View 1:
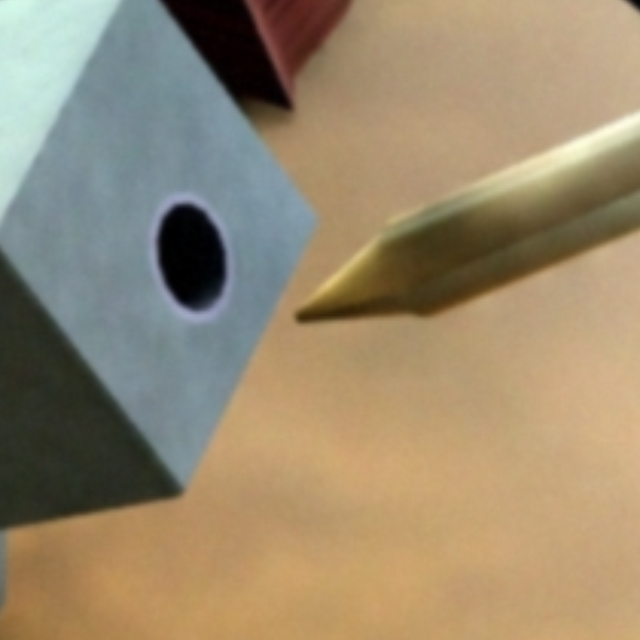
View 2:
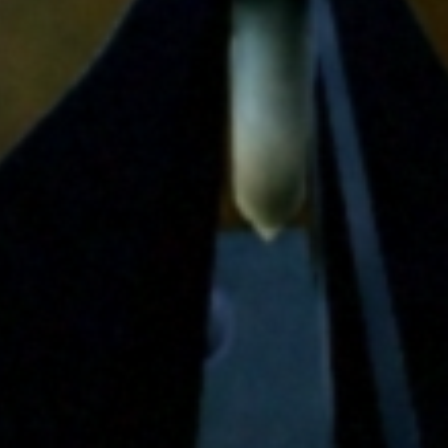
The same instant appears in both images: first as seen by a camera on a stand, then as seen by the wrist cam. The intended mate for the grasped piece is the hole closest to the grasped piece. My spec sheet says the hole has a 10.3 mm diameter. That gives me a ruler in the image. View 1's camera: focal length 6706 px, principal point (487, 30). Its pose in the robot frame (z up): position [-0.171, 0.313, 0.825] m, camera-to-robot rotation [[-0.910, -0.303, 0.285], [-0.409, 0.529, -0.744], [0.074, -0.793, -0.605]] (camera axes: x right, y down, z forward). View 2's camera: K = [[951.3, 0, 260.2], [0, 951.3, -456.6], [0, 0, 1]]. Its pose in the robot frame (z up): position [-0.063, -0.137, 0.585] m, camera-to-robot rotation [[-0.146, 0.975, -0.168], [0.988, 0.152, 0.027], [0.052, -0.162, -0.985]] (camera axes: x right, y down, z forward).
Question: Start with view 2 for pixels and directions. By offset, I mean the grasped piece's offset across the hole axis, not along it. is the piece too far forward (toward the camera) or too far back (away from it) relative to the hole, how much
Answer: too far back, 5.3 mm
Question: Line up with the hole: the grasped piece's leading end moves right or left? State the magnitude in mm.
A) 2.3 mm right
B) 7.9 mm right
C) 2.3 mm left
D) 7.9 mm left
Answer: D
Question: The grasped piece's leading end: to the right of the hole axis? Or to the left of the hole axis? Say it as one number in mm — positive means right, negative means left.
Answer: 7.9
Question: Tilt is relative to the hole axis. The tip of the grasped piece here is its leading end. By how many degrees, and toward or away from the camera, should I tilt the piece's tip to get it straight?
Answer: 8 degrees, toward the camera.
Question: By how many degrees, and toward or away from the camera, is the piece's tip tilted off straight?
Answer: 8 degrees, away from the camera.
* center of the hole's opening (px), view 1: (191, 257)
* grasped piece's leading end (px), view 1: (298, 317)
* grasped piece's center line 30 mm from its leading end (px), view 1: (563, 204)
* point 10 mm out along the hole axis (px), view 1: (276, 239)
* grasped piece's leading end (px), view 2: (268, 236)
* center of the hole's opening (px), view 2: (192, 321)
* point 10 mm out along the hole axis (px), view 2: (201, 280)
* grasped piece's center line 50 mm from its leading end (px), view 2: (271, 23)
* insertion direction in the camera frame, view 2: [-0.15, 0.90, 0.40]
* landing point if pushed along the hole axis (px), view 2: (253, 299)
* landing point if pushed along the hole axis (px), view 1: (168, 343)
